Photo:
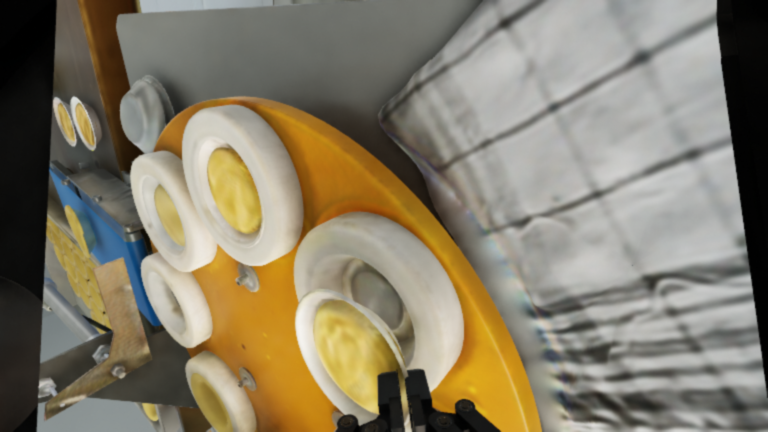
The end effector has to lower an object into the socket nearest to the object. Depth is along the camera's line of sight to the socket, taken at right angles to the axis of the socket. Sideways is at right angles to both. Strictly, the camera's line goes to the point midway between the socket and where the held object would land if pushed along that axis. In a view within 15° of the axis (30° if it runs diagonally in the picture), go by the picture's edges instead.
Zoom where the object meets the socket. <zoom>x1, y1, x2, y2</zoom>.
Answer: <zoom>300, 152, 580, 432</zoom>
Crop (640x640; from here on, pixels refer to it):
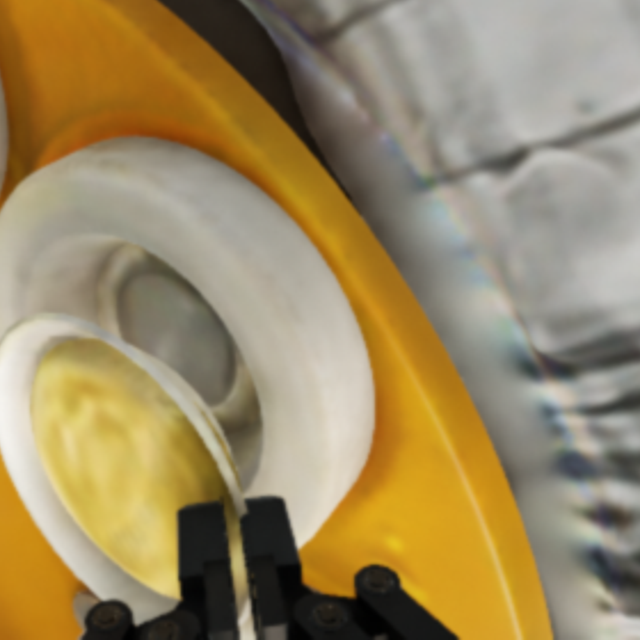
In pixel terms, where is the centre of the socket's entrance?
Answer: (135, 375)
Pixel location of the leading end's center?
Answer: (153, 442)
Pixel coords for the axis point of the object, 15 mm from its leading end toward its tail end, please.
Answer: (105, 482)
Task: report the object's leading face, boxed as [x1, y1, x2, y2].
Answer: [74, 339, 244, 542]
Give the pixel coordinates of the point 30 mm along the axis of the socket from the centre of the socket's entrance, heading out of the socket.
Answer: (39, 448)
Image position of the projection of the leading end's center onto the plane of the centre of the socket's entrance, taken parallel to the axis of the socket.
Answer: (179, 419)
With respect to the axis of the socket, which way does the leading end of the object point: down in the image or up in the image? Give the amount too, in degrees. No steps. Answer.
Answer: down, 0.9°
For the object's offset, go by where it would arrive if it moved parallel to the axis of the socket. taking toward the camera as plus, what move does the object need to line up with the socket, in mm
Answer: -3.3 mm
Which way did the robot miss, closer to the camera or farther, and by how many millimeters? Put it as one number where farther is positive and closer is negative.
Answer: -3.3 mm
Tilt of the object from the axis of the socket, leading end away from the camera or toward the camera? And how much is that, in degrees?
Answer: toward, 0.7°
